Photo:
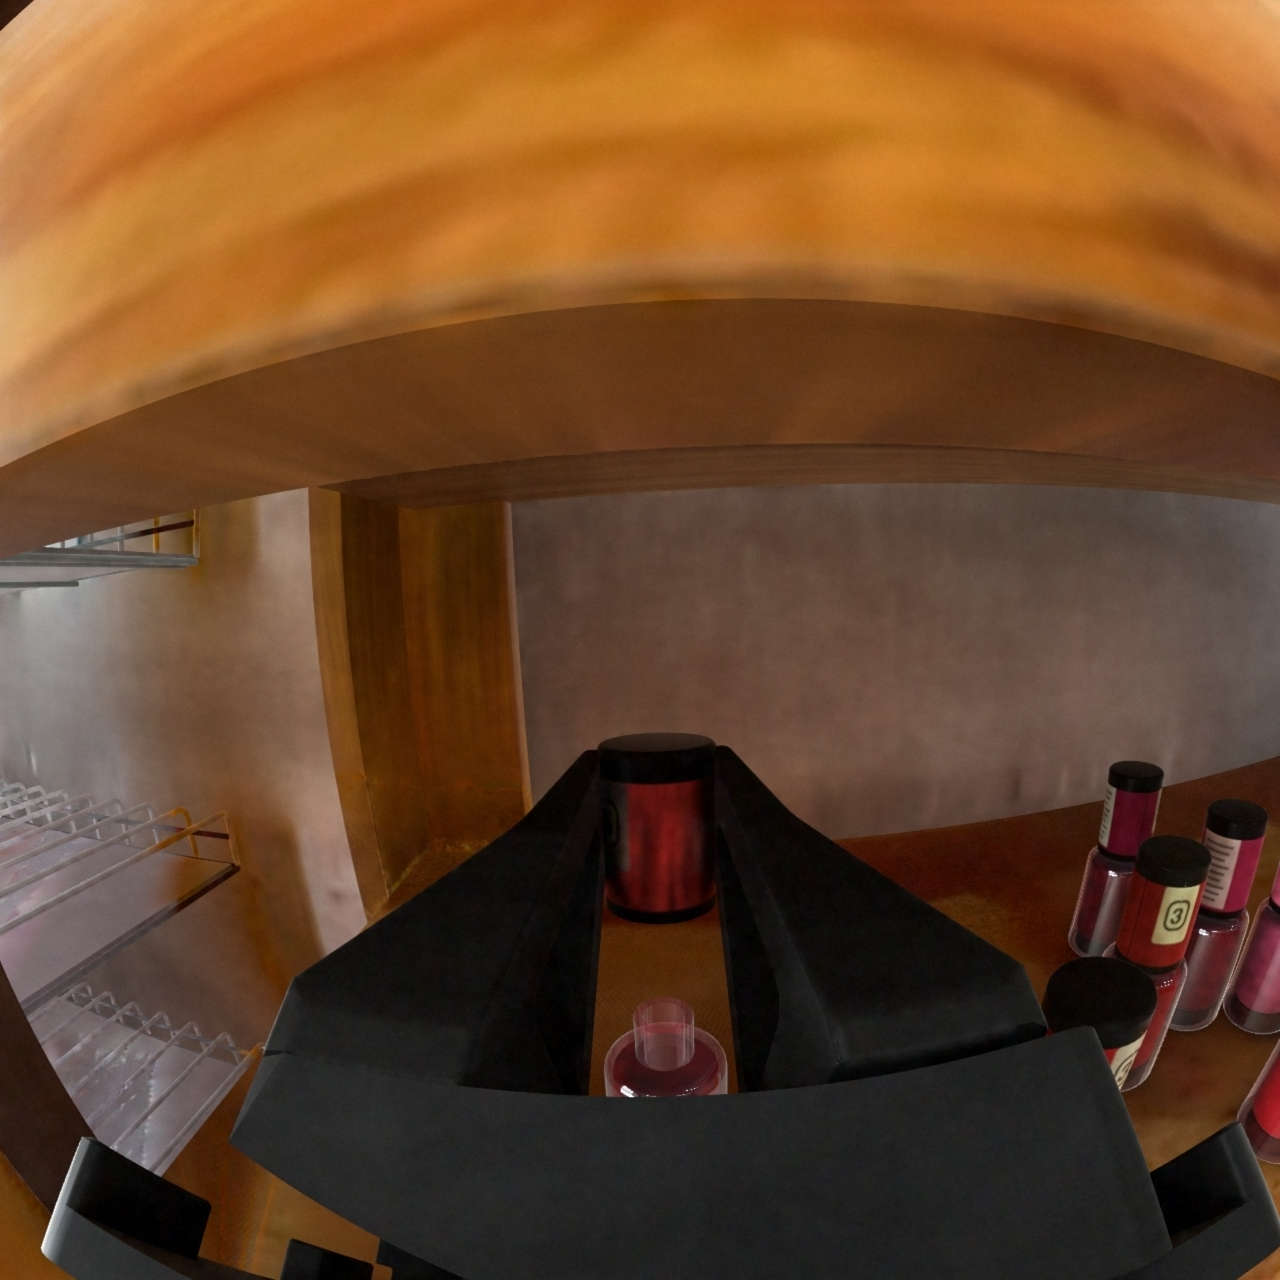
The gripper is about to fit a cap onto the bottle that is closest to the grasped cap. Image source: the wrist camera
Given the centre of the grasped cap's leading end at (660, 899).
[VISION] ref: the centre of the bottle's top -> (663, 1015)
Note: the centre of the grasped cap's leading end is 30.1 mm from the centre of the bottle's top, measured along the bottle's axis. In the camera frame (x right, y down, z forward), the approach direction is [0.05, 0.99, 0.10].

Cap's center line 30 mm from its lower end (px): (656, 750)
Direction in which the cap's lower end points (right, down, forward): [0.03, 1.00, 0.01]
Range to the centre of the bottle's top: 14.2 cm
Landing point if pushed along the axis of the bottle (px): (665, 1015)
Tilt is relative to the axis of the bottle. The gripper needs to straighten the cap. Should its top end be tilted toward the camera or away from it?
toward
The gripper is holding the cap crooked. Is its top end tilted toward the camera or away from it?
away
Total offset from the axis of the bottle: 0.6 mm
